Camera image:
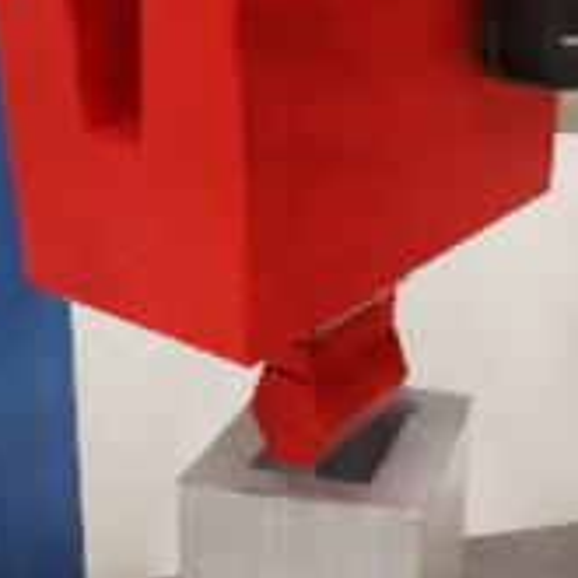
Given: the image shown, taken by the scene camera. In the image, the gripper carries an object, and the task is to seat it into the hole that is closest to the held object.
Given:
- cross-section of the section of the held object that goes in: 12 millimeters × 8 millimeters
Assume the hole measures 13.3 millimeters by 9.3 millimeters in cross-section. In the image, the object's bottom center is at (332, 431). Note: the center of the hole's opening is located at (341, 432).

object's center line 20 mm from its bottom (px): (331, 225)
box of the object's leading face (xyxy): [261, 391, 397, 475]
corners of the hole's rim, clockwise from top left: (314, 390), (416, 404), (373, 482), (254, 464)
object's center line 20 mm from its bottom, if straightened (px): (340, 219)
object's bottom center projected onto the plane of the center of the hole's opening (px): (332, 449)

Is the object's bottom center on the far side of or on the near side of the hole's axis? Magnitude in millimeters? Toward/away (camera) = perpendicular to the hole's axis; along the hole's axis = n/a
near side, 3.0 mm

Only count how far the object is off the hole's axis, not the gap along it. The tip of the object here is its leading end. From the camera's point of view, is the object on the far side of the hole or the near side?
The near side

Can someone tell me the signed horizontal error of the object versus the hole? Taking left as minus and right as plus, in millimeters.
-0.8 mm

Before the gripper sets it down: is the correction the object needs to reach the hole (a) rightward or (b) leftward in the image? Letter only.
a

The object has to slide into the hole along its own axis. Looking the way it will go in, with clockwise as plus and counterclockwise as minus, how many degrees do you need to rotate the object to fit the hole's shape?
-20.0°

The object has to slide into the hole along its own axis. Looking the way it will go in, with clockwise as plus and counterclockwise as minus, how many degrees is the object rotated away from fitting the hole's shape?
+20.0°

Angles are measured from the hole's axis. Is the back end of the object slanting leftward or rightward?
It slants leftward.

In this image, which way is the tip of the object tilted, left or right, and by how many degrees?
Right, 1.9 degrees

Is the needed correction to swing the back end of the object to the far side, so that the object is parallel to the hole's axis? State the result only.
yes

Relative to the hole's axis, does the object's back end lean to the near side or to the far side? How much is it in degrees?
near side, 4.5°
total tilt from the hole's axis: 4.9°
